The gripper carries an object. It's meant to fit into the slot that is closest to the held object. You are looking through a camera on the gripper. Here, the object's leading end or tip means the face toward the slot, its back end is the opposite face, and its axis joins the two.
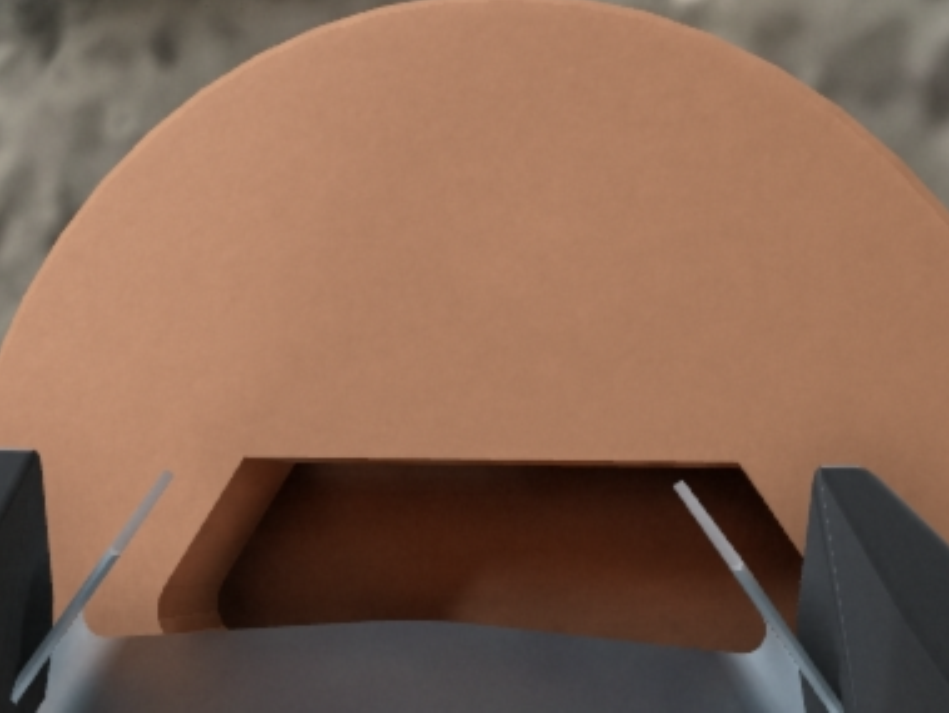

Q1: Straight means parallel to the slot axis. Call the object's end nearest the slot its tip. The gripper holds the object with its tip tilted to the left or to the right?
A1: The tip is tilted to the left.
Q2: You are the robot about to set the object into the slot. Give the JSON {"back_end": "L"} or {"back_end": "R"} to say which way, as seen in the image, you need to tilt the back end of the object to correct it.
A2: {"back_end": "L"}
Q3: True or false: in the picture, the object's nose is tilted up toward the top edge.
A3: True
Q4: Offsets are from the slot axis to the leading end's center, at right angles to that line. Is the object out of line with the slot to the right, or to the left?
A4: left
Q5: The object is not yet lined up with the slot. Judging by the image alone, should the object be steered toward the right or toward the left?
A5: Toward the right
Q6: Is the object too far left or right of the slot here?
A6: left
